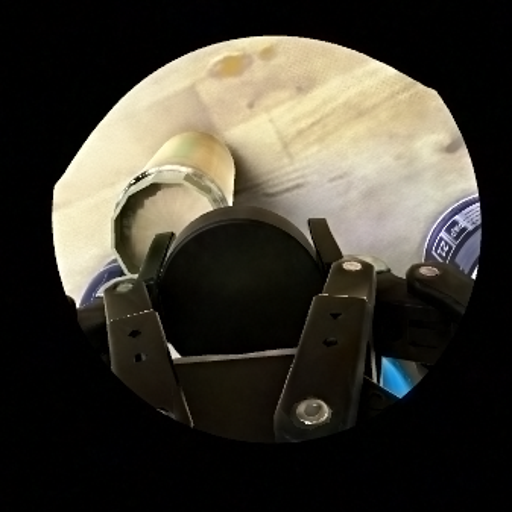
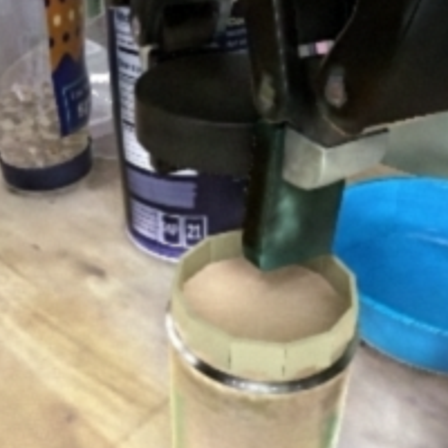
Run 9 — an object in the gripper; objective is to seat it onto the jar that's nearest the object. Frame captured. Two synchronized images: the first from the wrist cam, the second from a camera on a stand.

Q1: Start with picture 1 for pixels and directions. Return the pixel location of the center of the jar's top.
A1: [167, 235]
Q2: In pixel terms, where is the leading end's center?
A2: [242, 281]
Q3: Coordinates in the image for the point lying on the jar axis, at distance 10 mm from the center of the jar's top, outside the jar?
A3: [162, 246]
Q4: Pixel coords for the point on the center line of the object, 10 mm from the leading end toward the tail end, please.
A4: [241, 297]
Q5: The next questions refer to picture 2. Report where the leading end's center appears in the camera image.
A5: [231, 130]
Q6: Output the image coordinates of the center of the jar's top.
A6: [263, 280]
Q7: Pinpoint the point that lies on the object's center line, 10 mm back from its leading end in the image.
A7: [233, 94]
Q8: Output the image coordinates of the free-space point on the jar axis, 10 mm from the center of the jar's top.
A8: [266, 247]
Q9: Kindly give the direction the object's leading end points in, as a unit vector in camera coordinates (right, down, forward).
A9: [0.03, 0.85, 0.53]
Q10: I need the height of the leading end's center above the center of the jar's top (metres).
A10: 0.0266 m
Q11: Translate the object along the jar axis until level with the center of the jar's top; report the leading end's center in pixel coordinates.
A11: [228, 216]
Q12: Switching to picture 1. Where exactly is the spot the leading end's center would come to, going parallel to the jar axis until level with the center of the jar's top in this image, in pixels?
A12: [243, 247]
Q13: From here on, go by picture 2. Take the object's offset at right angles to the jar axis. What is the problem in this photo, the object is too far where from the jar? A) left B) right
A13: A
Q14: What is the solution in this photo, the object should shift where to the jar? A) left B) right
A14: B
